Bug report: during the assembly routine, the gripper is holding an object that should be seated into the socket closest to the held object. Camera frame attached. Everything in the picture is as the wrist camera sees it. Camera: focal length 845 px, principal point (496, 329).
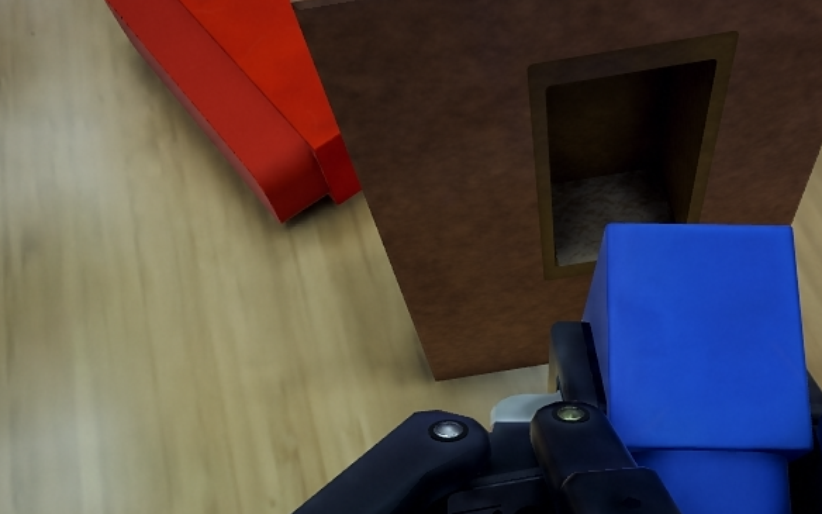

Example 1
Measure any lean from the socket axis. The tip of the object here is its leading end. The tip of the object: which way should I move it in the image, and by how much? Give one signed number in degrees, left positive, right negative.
11°

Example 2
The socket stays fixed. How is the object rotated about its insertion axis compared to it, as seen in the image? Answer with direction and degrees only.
clockwise 4 degrees

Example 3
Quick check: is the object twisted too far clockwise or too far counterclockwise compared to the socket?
clockwise

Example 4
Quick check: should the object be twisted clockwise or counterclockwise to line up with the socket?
counterclockwise

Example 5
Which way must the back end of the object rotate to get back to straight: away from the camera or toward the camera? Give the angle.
Toward the camera, 7°

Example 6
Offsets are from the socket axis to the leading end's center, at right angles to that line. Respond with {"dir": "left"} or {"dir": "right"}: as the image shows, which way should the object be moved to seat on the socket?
{"dir": "left"}

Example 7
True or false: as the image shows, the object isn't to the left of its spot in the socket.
True

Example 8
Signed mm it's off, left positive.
-2.7 mm
